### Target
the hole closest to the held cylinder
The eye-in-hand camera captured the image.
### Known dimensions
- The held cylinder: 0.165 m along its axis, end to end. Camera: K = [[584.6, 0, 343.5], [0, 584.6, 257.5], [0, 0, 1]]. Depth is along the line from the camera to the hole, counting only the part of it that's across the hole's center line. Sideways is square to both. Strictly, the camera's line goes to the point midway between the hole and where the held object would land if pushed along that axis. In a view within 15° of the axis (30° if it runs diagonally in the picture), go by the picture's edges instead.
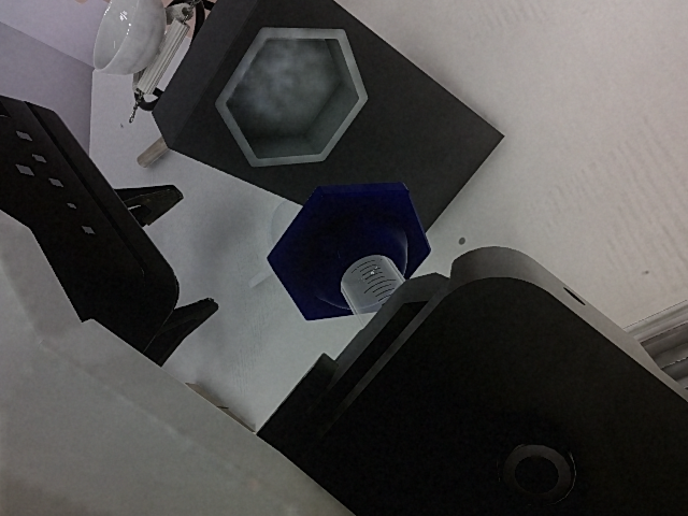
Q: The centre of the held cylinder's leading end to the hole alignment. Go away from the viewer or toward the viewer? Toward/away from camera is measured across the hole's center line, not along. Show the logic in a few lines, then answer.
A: Leading end at (350, 250), hole at (296, 101)
Gap along the axis ≈ 89.2 mm
Pushed straight in, it lands at (263, 131)
Its miss has a component of 2.1 px away from the viewer
Scale that way ≈ 1.93 px/mm
Offset = 2.1 / 1.93 = 1.1 mm
Answer: toward

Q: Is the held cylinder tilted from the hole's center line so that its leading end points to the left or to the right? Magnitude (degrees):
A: 2° right

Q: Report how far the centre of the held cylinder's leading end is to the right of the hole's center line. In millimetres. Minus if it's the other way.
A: -19.7

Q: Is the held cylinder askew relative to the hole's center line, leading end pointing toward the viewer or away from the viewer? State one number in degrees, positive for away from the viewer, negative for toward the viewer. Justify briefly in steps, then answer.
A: If it were straight, the held cylinder would be seen about 48° from end-on
It's seen about 41° from end-on
Its rear end leans 48 - 41 = 7° toward the viewer, so its leading end points away from the viewer
Answer: 7
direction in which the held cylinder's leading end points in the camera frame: [-0.34, -0.56, 0.76]
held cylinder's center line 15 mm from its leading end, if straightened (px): (370, 277)
